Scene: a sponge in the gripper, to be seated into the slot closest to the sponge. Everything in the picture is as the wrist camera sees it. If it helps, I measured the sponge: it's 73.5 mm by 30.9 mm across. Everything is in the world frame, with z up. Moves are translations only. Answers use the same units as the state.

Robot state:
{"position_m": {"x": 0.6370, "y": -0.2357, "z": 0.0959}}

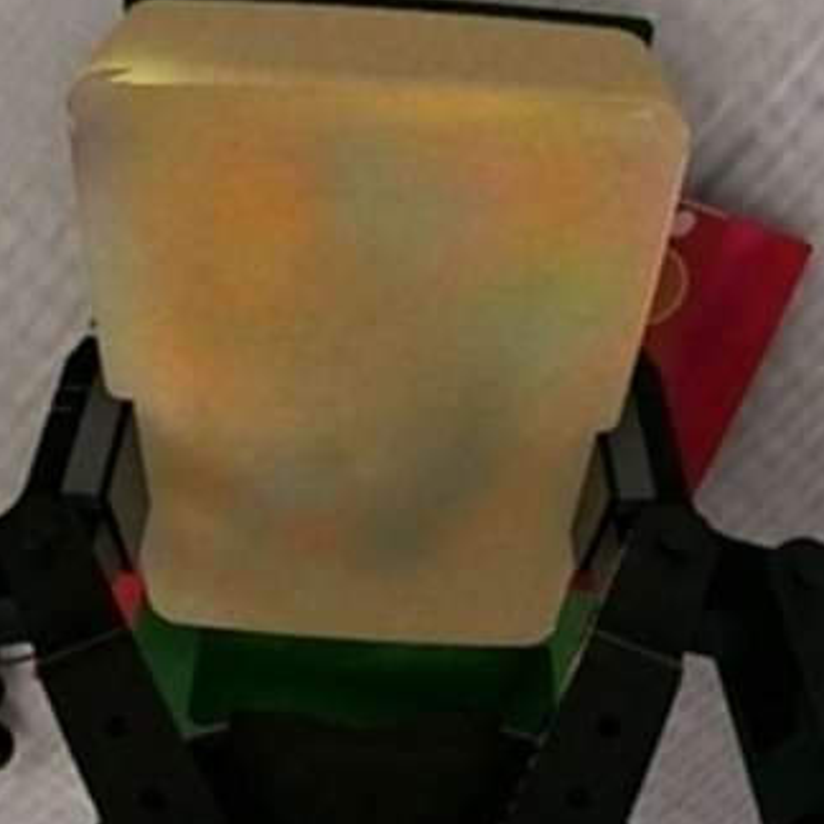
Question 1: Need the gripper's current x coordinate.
0.6370 m

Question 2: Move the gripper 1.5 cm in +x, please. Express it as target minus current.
{"x": 0.0150, "y": 0.0000, "z": 0.0000}
